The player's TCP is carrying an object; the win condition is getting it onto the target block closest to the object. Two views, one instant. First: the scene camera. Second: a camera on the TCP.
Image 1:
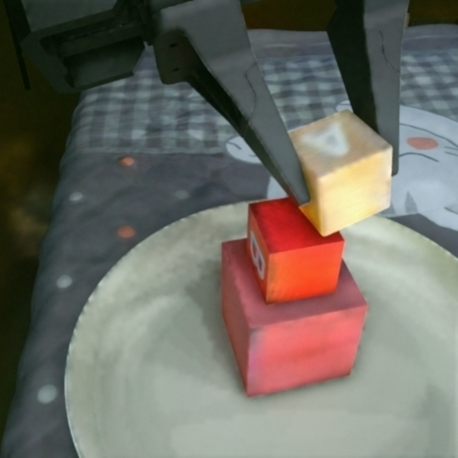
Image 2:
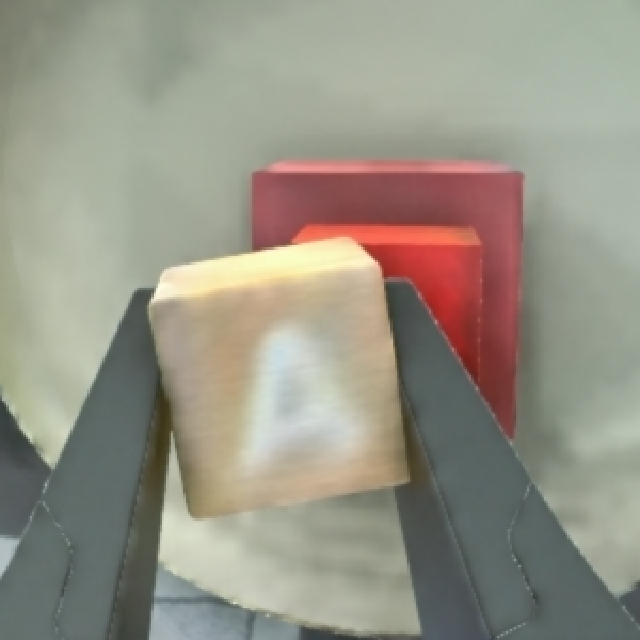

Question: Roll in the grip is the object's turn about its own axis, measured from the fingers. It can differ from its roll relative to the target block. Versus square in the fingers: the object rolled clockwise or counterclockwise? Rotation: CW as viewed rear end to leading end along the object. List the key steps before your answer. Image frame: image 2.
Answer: Across its leading end, its midline runs from (179, 360) to (367, 327)
Square in the fingers, that would run from (177, 347) to (368, 340)
So it's rolled about 8° counterclockwise
=> Counterclockwise
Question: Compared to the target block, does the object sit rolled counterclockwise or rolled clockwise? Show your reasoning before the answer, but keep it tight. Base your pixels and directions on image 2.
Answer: Across its leading end, its midline runs from (179, 360) to (367, 327)
Matched to the target block, that would run from (177, 345) to (368, 343)
So it's rolled about 9° counterclockwise
=> Counterclockwise
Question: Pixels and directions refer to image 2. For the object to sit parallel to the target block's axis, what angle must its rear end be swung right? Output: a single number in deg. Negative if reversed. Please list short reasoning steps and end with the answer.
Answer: Leading end at (273, 344)
20 mm back along its center line: (279, 377)
If it were straight, that would be at (254, 377)
The difference has a component of 25.0 px right
At about 7.45 px/mm, that's 25.0 / 7.45 = 3.4 mm
Its rear end leans asin(3.4 / 20) = 10° that way, so its leading end points left
=> -10
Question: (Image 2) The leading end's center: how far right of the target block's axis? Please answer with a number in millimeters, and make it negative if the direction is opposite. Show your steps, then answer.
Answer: Leading end at (273, 344), target block at (383, 337)
Gap along the axis ≈ 7.3 mm
Pushed straight on, it lands at (278, 334)
Its miss has a component of 104.3 px left
Scale that way ≈ 6.32 px/mm
Offset = 104.3 / 6.32 = 16.5 mm
=> -16.5
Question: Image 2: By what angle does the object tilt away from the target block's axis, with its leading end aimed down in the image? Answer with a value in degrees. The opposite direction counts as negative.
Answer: 0
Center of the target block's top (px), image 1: (295, 221)
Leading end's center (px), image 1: (337, 200)
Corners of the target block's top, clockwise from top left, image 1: (247, 203), (317, 191), (345, 240), (269, 254)
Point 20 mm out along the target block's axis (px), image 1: (298, 180)
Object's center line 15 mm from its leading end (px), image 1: (335, 171)
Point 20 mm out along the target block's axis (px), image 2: (380, 369)
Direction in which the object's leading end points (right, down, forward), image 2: [-0.03, -0.15, 0.99]
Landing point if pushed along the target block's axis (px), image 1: (334, 214)
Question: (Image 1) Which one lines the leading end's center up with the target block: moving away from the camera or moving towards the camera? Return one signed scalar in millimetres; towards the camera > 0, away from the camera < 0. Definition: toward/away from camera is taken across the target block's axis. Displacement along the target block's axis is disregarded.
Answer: +6.7
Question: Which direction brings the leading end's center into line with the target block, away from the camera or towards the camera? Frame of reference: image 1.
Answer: Towards
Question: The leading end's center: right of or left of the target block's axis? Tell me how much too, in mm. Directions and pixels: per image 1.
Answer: 15.0 mm right
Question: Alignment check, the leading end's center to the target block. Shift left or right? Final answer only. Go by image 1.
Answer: Left
